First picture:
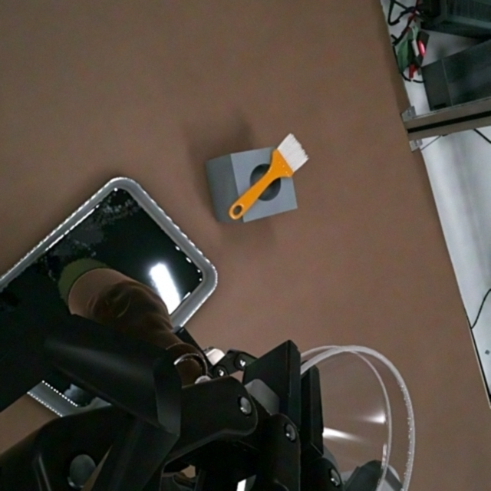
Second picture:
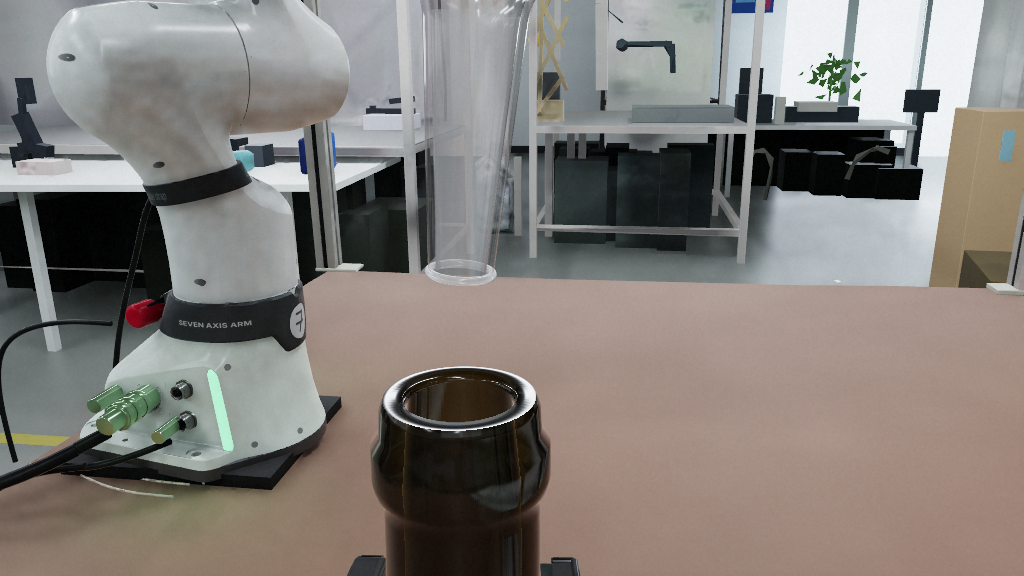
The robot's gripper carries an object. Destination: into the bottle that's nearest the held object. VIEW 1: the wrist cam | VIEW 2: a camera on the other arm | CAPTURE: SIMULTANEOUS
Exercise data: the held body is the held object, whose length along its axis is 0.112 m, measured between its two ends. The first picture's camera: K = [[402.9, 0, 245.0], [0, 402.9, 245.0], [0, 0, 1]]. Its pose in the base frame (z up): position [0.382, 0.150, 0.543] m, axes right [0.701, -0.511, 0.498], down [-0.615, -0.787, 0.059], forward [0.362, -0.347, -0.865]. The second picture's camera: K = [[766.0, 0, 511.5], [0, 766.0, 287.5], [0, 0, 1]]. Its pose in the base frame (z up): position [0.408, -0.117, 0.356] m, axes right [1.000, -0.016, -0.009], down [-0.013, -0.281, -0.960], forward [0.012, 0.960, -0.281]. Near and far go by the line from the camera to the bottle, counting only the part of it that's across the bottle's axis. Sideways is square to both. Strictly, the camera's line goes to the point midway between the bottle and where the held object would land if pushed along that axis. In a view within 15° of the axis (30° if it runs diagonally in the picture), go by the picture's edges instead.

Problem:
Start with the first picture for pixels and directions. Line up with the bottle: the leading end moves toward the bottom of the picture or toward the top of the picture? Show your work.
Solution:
Leading end at [202, 385], bottle at [187, 374]
Gap along the axis ≈ 22.3 mm
Pushed straight in, it lands at [188, 373]
Its miss has a component of 1.1 px toward the top of the picture
Scale that way ≈ 1.6 px/mm
Offset = 1.1 / 1.6 = 0.7 mm
=> Down

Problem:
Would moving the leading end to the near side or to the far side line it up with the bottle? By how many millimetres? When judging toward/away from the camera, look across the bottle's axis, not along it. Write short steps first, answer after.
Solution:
The first picture: leading end at [202, 385], bottle at [187, 374]
The second picture: leading end at [460, 276], bottle at [460, 396]
Let g be the gap along the axis, d the offset away from the first picture's camera, and s the offset downward in the first picture
s ≈ -0.7 mm
In the first picture it looks 11.3 mm out along the axis: 0.5 g + 0.87 d = 11.3
In the second picture it looks 20.3 mm out along the axis: 0.91 g - 0.41 d - 0.03 s = 20.3
Solving: g = 22.3 mm, d = 0.1 mm
=> Near side, 0.1 mm

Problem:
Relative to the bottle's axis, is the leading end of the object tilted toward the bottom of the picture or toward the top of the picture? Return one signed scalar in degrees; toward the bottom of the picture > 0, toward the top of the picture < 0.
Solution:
+5

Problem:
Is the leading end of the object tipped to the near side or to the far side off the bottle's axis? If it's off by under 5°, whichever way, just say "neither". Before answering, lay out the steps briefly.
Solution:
Leading end at [202, 385]
50 mm back along its center line: [249, 416]
If it were straight, that would be at [242, 421]
The difference has a component of 2.6 px to the far side
At about 1.57 px/mm, that's 2.6 / 1.57 = 1.7 mm
Its rear end leans asin(1.7 / 50) = 2° that way, so its leading end points to the near side
=> neither
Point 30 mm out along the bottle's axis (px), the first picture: [206, 391]
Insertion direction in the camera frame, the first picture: [-0.50, -0.06, 0.87]
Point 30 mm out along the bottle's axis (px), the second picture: [455, 232]
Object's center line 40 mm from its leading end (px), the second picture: [474, 31]
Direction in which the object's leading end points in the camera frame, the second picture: [-0.07, 0.95, 0.30]
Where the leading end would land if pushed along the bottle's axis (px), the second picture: [464, 396]

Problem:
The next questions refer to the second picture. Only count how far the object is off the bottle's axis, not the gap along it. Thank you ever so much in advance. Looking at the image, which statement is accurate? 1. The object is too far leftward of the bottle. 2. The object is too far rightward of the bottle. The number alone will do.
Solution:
2

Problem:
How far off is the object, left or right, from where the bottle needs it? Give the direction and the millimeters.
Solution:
0.7 mm right
